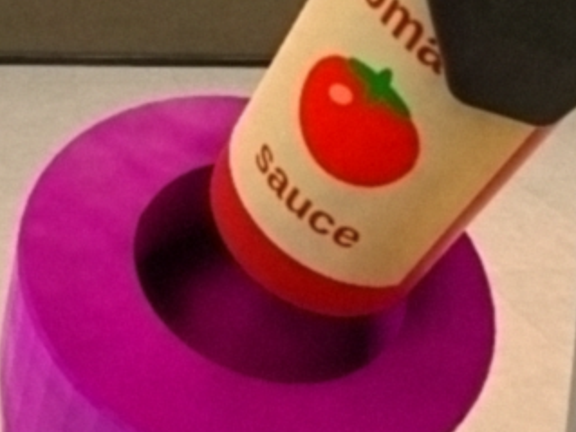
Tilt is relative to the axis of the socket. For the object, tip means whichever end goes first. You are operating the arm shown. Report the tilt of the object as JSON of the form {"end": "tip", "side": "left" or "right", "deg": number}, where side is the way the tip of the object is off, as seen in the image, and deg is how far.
{"end": "tip", "side": "left", "deg": 8}
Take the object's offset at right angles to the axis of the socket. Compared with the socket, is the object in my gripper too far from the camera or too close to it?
It's too far from the camera.
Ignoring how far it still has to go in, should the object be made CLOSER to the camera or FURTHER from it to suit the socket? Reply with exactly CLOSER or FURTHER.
CLOSER
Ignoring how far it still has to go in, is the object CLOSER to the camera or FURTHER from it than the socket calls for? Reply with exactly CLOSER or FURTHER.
FURTHER
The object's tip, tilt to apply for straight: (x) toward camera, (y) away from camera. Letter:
x
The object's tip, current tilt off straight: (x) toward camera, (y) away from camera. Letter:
y
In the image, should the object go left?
Yes
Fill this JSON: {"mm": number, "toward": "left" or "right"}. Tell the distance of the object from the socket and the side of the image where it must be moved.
{"mm": 2.5, "toward": "left"}
